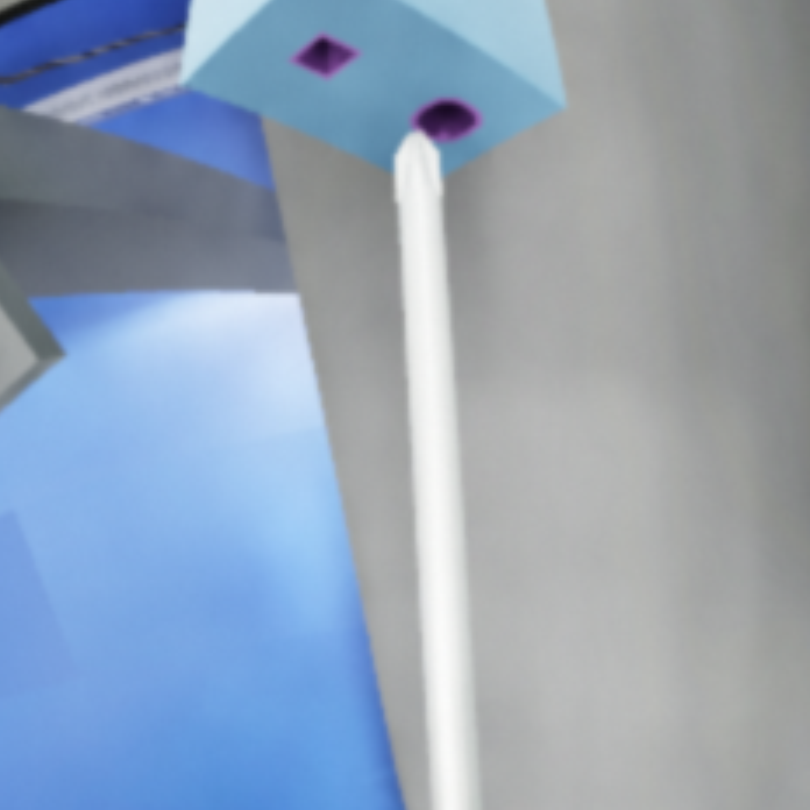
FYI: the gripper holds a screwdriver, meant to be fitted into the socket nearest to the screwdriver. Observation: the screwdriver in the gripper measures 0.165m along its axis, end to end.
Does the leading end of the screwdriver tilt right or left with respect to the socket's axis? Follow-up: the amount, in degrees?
0°
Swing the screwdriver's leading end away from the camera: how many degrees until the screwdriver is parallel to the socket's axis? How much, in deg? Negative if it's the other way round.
1
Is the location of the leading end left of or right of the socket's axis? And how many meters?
Left, 0.0033 m
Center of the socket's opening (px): (446, 120)
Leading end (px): (416, 135)
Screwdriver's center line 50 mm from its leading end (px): (439, 523)
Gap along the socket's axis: 0.0021 m
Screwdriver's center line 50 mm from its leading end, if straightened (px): (443, 519)
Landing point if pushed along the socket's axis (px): (415, 124)
